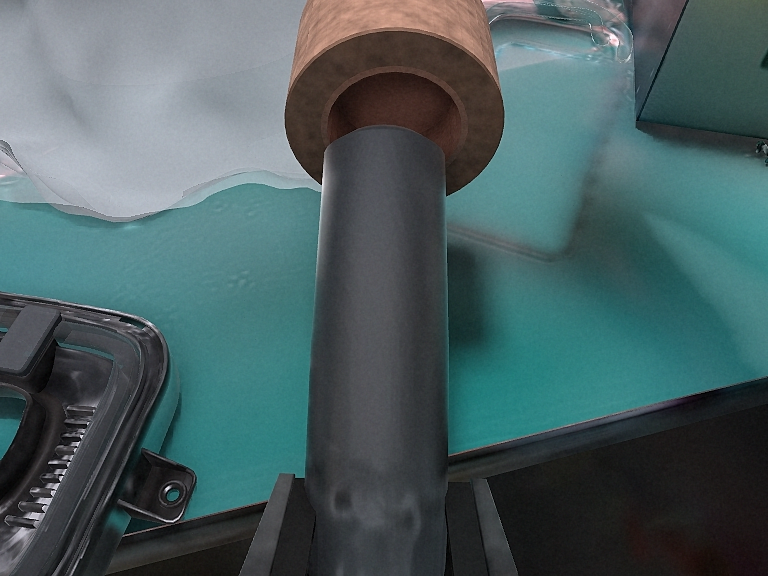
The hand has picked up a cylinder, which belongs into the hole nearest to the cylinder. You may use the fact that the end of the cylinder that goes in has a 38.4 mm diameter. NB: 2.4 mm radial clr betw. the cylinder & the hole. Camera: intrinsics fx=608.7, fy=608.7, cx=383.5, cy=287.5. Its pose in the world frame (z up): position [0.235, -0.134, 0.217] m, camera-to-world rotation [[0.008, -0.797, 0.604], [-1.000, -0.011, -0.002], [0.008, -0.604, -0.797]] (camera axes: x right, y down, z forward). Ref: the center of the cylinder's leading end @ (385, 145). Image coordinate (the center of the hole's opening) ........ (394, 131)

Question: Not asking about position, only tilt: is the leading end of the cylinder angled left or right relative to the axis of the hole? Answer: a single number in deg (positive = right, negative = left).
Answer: 1
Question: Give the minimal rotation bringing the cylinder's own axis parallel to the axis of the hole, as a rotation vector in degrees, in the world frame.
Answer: [0, 23, 1]
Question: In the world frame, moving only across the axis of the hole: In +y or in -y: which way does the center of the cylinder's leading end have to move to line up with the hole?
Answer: -y
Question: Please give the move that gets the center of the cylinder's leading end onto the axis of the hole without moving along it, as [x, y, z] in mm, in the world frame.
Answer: [0.0, -2.9, -0.4]
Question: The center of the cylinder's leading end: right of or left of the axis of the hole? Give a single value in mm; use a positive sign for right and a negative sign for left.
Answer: -2.9
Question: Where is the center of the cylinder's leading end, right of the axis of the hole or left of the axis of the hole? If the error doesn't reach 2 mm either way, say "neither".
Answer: Left
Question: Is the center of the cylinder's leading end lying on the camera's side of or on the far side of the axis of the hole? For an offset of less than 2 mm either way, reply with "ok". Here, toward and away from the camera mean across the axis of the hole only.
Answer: ok
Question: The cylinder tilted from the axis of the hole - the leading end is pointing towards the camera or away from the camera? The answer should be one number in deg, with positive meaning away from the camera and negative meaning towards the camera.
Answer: -23
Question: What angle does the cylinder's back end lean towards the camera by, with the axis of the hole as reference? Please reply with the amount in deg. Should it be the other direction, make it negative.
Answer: -23
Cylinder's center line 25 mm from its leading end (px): (383, 219)
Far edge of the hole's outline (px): (393, 181)
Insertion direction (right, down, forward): [0.01, -0.80, 0.60]
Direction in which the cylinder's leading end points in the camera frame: [0.03, -0.97, 0.24]
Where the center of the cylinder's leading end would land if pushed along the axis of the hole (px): (385, 130)
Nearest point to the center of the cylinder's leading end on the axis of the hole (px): (394, 146)
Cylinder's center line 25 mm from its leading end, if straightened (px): (384, 201)
